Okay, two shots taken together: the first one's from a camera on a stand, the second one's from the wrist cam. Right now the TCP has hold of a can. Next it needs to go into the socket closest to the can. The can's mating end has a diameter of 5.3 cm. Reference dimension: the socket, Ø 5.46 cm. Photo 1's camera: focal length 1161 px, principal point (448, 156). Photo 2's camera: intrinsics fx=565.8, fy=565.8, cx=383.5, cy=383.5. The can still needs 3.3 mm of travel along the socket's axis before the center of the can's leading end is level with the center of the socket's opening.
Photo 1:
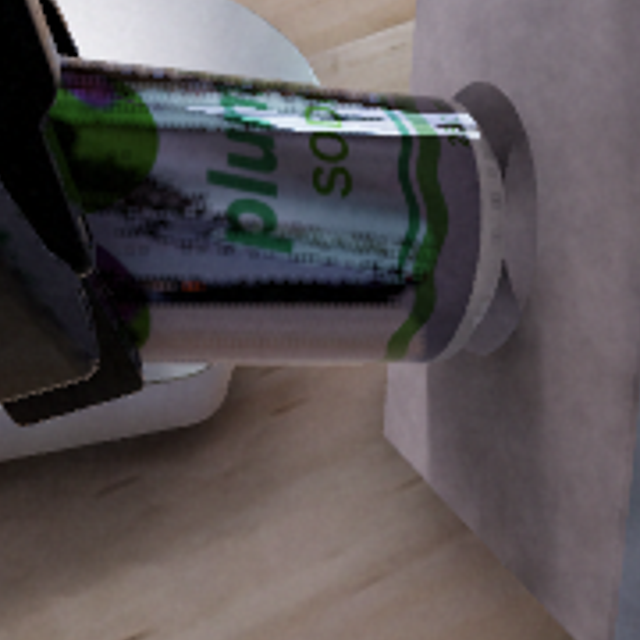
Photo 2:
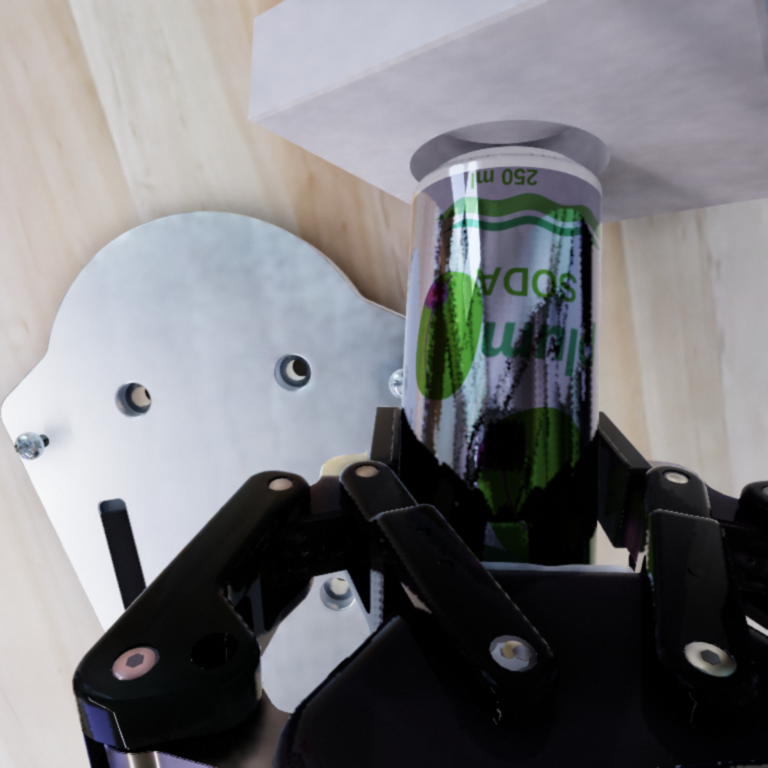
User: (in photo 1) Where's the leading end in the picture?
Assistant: (454, 230)
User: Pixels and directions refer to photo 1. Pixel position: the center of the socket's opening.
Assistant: (474, 217)
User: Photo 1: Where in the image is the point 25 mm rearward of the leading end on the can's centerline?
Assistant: (338, 224)
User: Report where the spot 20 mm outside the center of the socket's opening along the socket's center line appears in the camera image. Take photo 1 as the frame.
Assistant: (381, 217)
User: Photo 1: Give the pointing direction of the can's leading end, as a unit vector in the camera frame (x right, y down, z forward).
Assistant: [0.89, 0.07, 0.44]
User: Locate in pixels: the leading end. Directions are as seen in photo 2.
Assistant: (504, 184)
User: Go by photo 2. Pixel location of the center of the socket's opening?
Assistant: (506, 168)
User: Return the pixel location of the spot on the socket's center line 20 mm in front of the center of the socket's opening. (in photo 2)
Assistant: (503, 238)
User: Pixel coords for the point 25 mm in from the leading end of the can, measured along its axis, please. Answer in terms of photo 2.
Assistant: (501, 268)
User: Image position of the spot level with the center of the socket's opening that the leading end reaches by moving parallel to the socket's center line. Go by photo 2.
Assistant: (504, 173)
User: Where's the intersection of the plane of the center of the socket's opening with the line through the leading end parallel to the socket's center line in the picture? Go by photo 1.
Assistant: (468, 230)
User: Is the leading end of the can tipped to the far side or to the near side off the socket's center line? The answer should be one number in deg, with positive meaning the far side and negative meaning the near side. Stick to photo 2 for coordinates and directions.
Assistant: 4.0
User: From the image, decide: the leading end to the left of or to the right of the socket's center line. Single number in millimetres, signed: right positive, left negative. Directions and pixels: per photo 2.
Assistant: -0.4
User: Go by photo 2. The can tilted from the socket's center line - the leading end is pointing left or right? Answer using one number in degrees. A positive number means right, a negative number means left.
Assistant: -0.3
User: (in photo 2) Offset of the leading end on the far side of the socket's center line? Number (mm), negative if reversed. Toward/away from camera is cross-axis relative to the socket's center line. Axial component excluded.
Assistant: 3.7
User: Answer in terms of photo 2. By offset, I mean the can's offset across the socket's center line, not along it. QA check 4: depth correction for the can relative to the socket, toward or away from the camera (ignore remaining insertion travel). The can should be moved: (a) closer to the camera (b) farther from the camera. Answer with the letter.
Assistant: a
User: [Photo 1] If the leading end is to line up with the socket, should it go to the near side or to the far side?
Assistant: near side
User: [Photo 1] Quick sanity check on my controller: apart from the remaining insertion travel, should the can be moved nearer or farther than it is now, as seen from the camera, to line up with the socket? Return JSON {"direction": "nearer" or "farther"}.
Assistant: {"direction": "nearer"}
